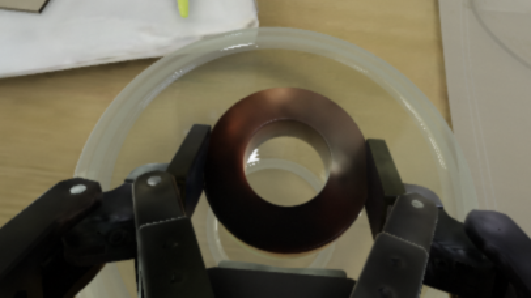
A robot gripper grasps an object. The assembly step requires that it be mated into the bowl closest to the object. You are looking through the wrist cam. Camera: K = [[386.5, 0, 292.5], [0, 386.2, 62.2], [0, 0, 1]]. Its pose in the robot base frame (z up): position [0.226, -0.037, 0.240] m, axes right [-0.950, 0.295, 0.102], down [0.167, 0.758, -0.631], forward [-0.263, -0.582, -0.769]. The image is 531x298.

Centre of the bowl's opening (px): x=283, y=166
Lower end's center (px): x=285, y=174
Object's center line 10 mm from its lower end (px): x=286, y=167
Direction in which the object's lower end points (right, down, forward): [-0.06, 0.55, 0.83]
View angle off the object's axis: 17.4°
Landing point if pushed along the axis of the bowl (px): x=284, y=180
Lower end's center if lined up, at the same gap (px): x=284, y=160
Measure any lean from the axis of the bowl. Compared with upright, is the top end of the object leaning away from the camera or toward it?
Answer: toward
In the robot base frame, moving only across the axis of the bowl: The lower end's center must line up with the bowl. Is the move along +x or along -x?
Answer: -x
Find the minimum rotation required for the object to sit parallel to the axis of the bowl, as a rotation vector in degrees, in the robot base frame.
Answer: [5, -4, 0]
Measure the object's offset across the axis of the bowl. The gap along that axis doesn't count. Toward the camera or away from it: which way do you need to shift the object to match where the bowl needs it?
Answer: Away
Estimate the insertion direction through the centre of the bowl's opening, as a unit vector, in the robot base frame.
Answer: [0.00, 0.00, -1.00]
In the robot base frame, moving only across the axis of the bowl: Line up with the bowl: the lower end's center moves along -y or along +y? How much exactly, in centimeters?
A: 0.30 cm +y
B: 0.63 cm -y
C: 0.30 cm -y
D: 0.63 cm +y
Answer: B
